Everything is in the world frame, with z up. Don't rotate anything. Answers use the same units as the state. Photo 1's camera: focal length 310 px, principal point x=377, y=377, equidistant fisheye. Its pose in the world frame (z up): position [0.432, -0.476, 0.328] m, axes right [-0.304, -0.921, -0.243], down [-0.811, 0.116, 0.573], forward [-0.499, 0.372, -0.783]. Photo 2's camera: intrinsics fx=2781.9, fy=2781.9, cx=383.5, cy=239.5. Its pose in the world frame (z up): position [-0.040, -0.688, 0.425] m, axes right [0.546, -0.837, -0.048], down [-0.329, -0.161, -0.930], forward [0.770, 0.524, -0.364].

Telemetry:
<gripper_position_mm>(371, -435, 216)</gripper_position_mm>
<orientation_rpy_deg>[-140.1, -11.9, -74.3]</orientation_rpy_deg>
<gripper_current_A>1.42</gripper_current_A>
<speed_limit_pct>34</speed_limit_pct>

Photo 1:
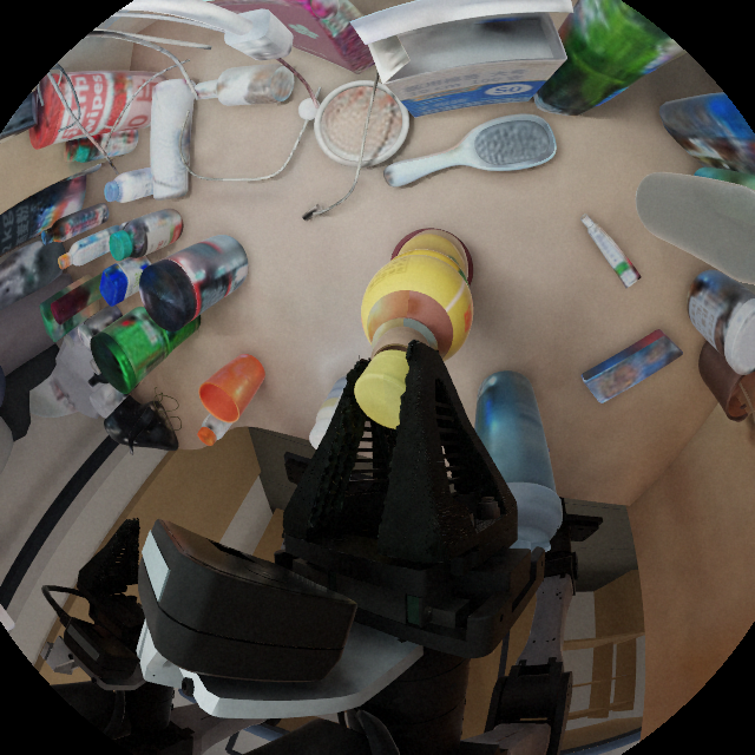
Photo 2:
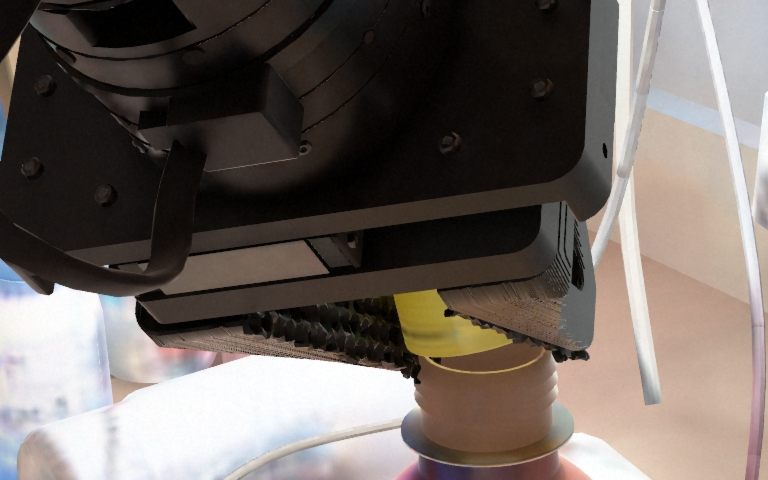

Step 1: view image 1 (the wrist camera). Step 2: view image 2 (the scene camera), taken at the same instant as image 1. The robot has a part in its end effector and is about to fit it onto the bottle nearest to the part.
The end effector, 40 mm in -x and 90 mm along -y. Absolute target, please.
(331, -525, 216)
